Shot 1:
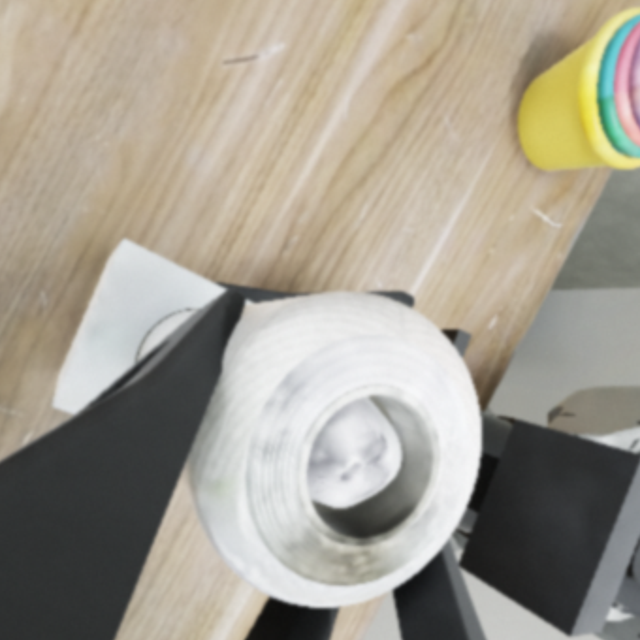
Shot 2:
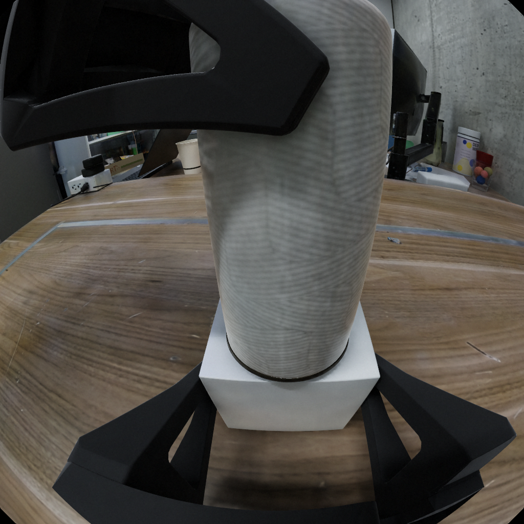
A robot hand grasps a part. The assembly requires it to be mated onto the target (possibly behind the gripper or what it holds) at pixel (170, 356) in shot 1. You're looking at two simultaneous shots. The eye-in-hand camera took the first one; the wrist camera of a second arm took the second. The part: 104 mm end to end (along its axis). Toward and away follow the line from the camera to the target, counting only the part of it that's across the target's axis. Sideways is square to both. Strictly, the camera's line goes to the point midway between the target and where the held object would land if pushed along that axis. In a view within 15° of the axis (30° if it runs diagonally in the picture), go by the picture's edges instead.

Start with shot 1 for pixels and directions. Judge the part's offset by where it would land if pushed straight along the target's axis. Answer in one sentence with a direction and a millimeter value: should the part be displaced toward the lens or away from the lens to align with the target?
It should be displaced 11 mm toward the lens.
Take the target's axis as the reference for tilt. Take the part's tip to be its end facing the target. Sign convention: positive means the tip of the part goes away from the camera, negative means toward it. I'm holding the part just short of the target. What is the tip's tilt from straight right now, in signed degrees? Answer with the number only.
3.5
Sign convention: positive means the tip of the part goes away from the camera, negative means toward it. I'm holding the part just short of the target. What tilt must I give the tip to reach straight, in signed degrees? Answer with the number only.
-3.5
